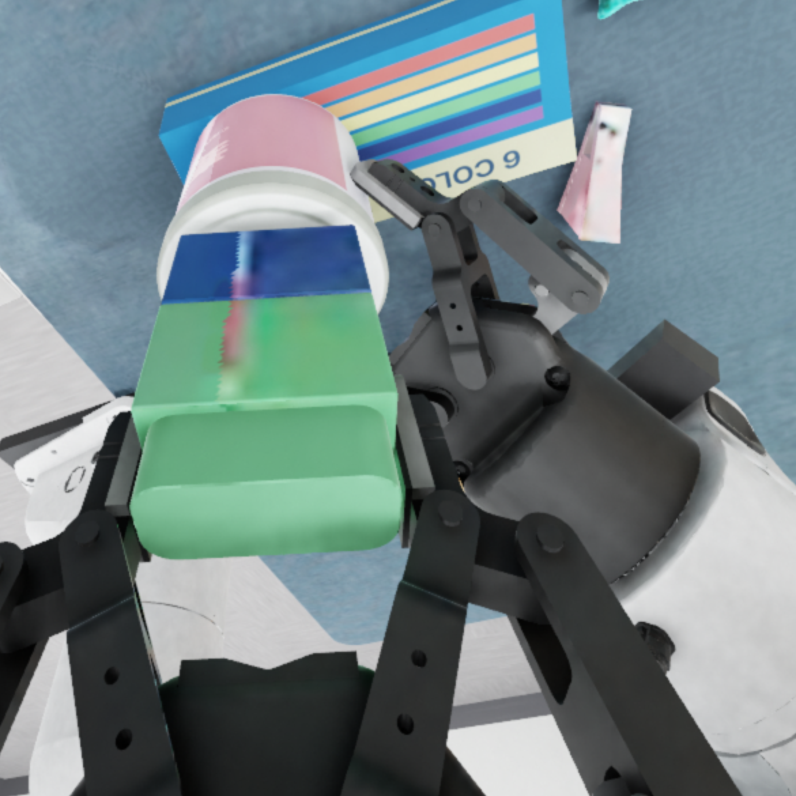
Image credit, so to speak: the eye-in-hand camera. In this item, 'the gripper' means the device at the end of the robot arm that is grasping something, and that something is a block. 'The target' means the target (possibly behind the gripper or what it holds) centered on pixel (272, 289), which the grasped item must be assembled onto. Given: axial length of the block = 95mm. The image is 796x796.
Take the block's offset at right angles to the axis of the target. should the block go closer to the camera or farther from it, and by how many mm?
farther from the camera, 9.1 mm
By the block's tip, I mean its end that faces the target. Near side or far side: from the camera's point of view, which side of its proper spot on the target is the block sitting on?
Near side
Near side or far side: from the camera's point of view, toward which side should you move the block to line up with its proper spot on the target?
Far side
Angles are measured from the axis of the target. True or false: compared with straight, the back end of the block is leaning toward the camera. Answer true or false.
true
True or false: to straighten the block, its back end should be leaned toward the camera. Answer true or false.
false
